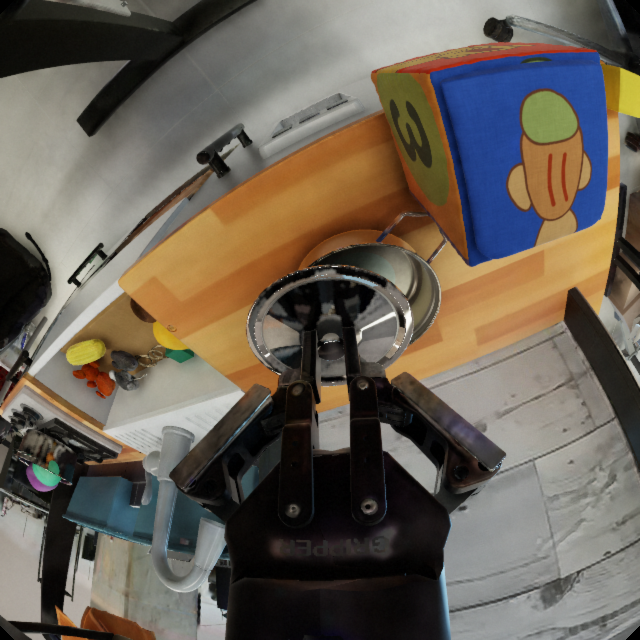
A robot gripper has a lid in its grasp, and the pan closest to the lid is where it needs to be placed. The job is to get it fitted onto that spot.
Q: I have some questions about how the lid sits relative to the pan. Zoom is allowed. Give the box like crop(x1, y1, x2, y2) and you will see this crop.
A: crop(120, 120, 500, 500)
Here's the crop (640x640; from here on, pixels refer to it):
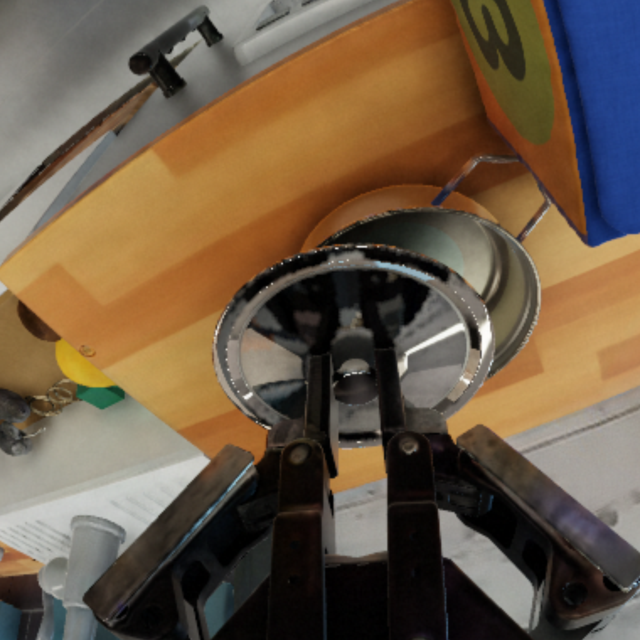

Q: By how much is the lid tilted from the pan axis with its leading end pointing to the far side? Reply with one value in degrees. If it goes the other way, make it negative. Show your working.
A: If it were straight, the lid would be seen about 47° from end-on
It's seen about 46° from end-on
Its back end leans 47 - 46 = 1° to the near side, so its leading end points to the far side
So: 1

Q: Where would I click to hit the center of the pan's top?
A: (413, 324)

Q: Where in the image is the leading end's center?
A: (354, 360)

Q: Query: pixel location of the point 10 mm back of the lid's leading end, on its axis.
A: (356, 381)

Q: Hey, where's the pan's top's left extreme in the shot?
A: (282, 343)

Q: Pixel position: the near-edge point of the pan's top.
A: (402, 208)

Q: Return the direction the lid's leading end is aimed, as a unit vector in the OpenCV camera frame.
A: [-0.02, -0.68, 0.73]

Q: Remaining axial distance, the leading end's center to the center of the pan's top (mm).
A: 15.0 mm

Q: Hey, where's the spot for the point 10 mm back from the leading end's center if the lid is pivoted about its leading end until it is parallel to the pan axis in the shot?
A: (356, 382)

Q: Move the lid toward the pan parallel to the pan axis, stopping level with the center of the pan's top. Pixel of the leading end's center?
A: (352, 331)
